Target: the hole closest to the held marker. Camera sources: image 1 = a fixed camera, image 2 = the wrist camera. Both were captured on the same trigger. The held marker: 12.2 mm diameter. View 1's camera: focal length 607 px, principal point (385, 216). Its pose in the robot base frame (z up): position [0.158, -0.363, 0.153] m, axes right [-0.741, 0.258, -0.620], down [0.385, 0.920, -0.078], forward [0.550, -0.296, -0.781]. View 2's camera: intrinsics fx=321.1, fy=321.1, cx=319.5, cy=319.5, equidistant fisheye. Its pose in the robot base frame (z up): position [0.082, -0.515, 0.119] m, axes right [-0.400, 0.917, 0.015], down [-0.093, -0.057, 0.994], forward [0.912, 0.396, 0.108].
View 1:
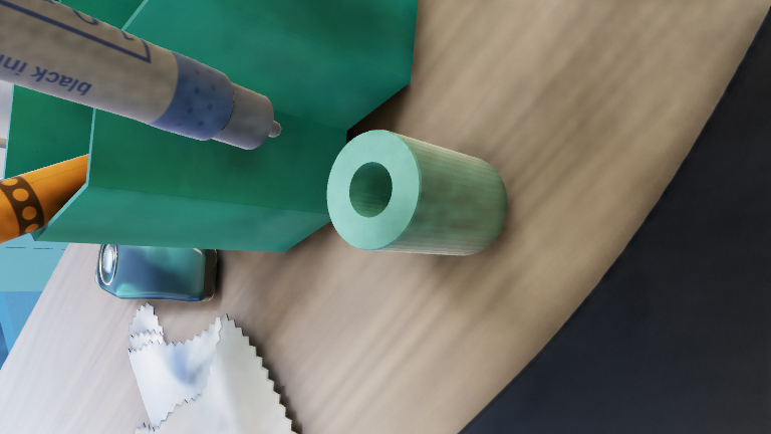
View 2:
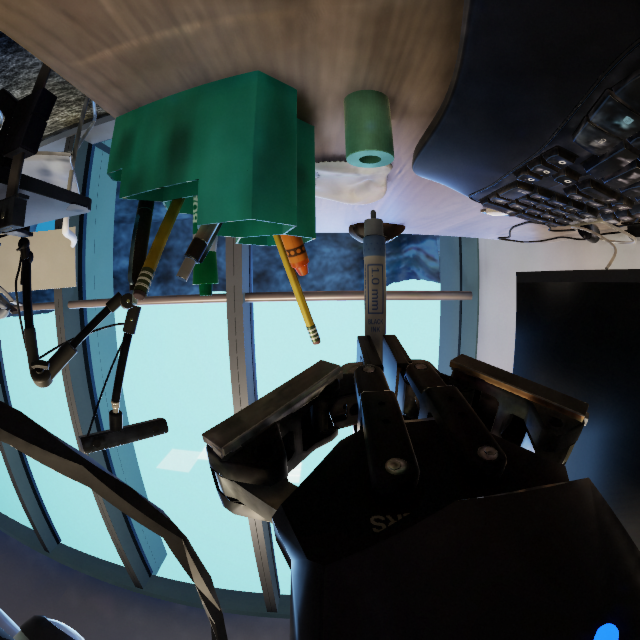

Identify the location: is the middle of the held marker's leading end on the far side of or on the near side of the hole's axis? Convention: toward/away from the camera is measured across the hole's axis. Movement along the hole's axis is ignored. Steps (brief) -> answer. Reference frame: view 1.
View 1: leading end at (278, 131), hole at (370, 189)
View 2: leading end at (373, 209), hole at (370, 159)
Let g be the gap along the axis, d the offset away from view 1's camera, and s the offset downward in view 1
s ≈ -8.1 mm
In view 1 it looks 19.1 mm out along the axis: 0.65 g + 0.76 d + 0.03 s = 19.1
In view 2 it looks 28.2 mm out along the axis: 0.93 g + 0.14 d + 0.35 s = 28.2
Solving: g = 33.9 mm, d = -3.5 mm
Final answer: near side

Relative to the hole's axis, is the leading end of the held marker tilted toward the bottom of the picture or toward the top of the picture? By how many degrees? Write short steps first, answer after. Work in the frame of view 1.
Leading end at (278, 131)
30 mm back along its center line: (136, 79)
If it were straight, that would be at (129, 94)
The difference has a component of 15.5 px toward the top of the picture
At about 6.64 px/mm, that's 15.5 / 6.64 = 2.3 mm
Its rear end leans asin(2.3 / 30) = 4° that way, so its leading end points toward the bottom of the picture
Final answer: 4° down

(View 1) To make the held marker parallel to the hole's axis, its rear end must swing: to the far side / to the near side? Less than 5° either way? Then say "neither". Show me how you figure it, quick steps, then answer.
If it were straight, the held marker would be seen about 50° from end-on
It's seen about 48° from end-on
Its rear end leans 50 - 48 = 2° to the near side, so its leading end points to the far side
Final answer: neither

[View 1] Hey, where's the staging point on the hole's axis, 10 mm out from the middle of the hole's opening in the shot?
(341, 184)

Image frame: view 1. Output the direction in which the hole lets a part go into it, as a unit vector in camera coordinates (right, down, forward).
[0.62, 0.08, 0.78]

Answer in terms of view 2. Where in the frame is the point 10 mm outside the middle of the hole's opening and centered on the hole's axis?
(371, 174)

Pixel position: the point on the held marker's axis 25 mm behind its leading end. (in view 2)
(374, 253)

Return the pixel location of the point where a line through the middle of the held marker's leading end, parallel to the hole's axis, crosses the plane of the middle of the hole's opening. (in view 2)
(370, 153)

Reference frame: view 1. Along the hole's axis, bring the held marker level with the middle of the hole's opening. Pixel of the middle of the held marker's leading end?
(388, 158)
